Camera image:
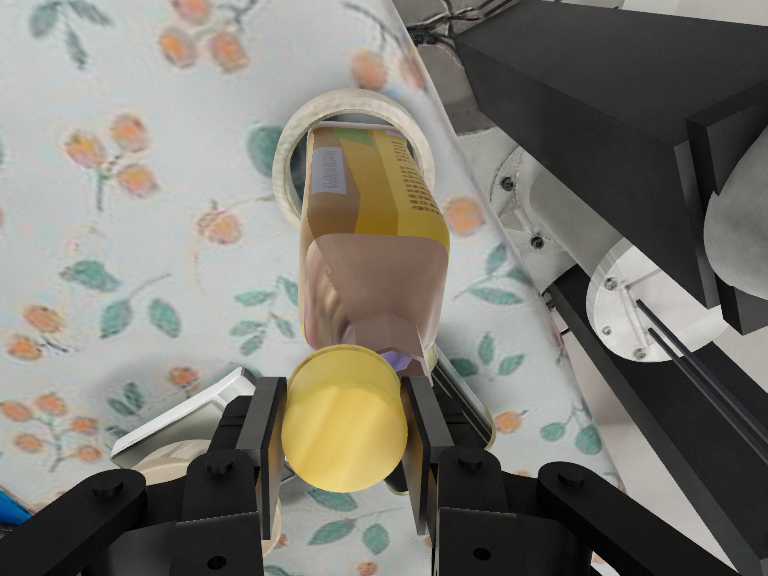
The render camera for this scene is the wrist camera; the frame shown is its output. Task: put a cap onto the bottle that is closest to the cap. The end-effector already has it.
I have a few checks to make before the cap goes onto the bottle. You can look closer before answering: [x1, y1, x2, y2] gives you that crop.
[210, 250, 480, 520]
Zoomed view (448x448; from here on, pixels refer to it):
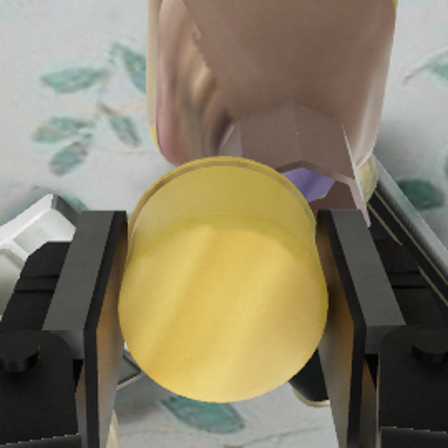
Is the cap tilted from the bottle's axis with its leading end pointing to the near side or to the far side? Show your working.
If it were straight, the cap would be seen about 41° from end-on
It's seen about 25° from end-on
Its back end leans 41 - 25 = 16° to the near side, so its leading end points to the far side
Answer: far side
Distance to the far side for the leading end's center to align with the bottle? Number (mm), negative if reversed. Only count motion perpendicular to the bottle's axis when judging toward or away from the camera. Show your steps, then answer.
Leading end at (222, 247), bottle at (295, 223)
Gap along the axis ≈ 5.6 mm
Pushed straight on, it lands at (221, 225)
Its miss has a component of 5.7 px to the near side
Scale that way ≈ 4.51 px/mm
Offset = 5.7 / 4.51 = 1.3 mm
Answer: 1.3
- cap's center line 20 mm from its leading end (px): (223, 307)
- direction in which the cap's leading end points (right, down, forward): [-0.08, -0.24, 0.97]
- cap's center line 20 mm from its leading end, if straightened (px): (226, 336)
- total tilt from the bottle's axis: 15 degrees
